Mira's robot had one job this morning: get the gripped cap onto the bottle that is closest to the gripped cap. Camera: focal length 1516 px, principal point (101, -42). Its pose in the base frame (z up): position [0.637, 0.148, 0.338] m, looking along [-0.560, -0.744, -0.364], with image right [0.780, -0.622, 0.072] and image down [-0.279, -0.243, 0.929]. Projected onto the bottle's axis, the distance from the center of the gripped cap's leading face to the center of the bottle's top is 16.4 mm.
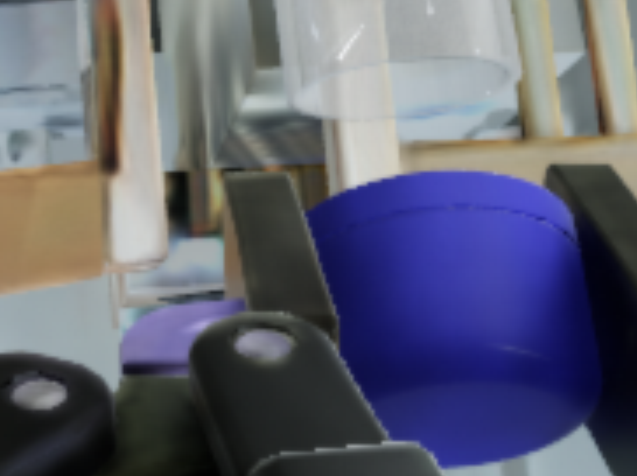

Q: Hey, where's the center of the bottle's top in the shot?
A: (403, 89)
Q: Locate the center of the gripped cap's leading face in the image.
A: (425, 240)
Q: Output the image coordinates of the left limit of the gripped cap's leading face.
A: (283, 257)
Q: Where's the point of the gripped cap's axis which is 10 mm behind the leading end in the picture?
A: (440, 330)
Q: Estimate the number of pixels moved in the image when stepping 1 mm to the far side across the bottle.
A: 2.4
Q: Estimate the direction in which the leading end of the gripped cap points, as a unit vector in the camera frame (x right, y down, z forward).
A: [-0.01, -0.79, 0.62]
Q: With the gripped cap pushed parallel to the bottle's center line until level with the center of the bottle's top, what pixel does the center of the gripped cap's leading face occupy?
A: (403, 89)
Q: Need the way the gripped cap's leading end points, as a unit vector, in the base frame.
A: [-0.13, -0.26, -0.96]
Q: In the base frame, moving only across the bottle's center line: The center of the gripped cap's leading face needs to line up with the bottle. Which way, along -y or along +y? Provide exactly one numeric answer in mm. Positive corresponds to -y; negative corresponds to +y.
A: -0.3
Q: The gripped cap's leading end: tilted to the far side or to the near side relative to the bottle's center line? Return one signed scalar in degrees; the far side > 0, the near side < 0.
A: +17
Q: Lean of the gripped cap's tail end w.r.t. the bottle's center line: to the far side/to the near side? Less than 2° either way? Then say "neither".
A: near side
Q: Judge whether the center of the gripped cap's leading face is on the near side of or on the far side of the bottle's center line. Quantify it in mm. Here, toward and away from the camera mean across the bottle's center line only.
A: 0.3 mm to the far side
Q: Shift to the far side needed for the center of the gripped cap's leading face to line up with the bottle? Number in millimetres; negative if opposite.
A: -0.3
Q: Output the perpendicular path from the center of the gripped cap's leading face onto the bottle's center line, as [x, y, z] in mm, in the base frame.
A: [0.1, 0.3, 0.0]
